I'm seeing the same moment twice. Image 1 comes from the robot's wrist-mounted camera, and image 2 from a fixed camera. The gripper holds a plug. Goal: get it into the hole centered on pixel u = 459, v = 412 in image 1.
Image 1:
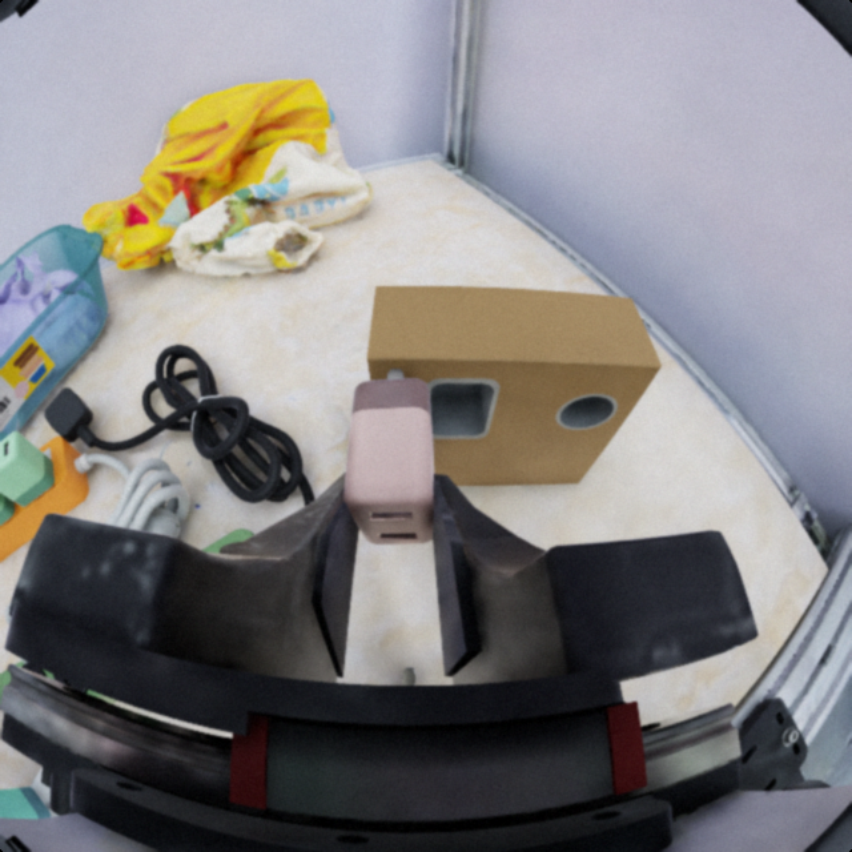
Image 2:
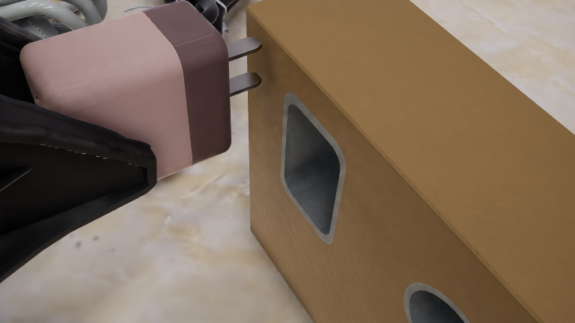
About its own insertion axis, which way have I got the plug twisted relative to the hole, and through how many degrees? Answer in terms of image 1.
Counterclockwise, through 4 degrees.

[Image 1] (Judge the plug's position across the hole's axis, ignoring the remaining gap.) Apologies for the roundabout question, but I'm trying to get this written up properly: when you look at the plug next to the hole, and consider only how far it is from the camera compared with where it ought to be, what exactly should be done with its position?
Move it farther from the camera

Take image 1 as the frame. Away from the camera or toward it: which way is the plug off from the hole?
toward

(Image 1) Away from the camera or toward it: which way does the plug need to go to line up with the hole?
away

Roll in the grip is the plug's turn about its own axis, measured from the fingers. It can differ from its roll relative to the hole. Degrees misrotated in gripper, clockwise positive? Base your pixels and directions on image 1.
-5°

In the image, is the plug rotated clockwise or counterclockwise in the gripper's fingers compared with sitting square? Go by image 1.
counterclockwise

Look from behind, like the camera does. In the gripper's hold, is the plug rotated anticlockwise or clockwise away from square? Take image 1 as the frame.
It's rotated anticlockwise by 5 degrees.

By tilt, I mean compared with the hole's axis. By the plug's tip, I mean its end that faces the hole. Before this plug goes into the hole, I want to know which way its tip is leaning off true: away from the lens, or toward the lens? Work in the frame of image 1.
Away from the lens

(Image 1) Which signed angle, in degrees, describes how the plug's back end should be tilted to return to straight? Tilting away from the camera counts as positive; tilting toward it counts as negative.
+3°

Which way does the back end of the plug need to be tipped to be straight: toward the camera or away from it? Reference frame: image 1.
The back end needs to be tipped away from the camera.

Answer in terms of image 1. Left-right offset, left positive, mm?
26.6 mm
